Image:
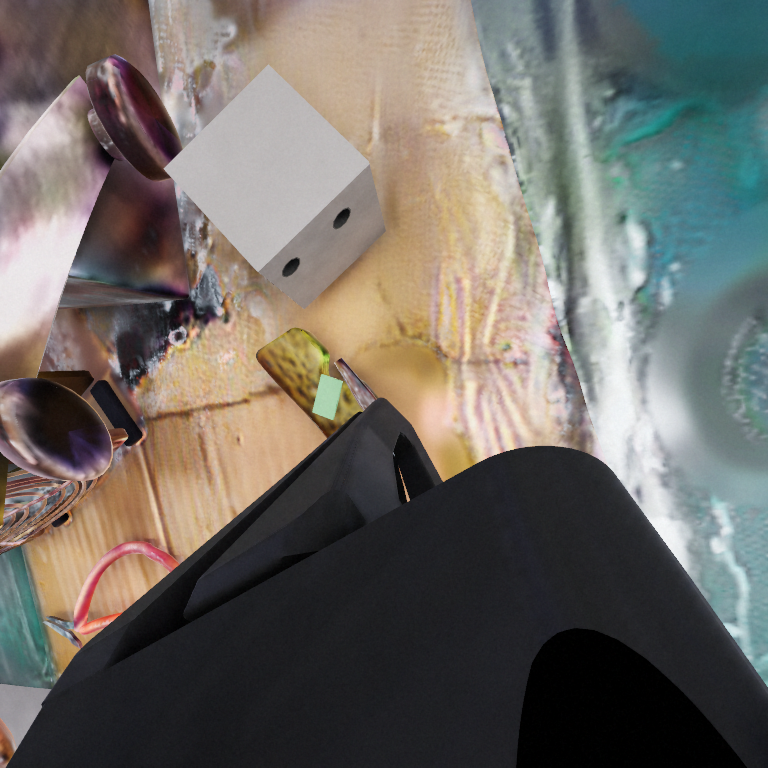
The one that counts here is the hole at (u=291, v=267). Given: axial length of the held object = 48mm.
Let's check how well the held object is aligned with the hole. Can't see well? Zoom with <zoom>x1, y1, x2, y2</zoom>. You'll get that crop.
<zoom>210, 210, 410, 410</zoom>
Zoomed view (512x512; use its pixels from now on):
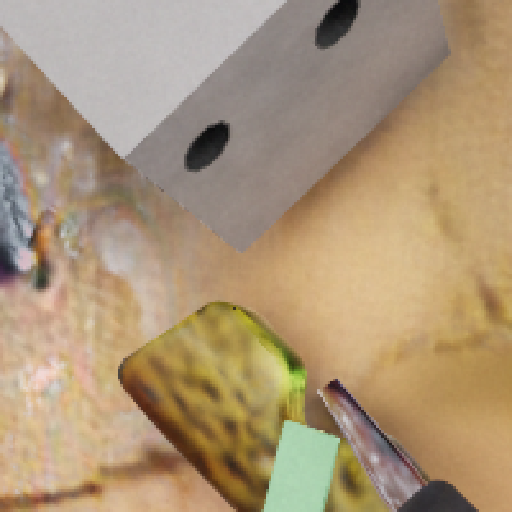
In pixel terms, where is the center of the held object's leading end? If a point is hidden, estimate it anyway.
[326, 383]
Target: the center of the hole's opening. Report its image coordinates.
[207, 147]
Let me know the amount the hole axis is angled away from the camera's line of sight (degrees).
60
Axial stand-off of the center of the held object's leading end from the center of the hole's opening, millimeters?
34 mm
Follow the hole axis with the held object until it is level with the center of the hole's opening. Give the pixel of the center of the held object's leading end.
[144, 183]
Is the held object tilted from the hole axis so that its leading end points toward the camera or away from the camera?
toward
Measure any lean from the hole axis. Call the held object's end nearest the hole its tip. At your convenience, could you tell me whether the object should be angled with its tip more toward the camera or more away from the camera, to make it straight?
Away
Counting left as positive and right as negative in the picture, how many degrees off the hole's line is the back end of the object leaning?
7°
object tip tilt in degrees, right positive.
7
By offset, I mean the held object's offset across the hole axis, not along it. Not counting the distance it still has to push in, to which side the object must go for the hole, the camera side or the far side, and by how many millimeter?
To the far side, 4 mm.
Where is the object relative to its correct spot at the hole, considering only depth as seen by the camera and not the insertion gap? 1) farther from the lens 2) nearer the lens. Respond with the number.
2
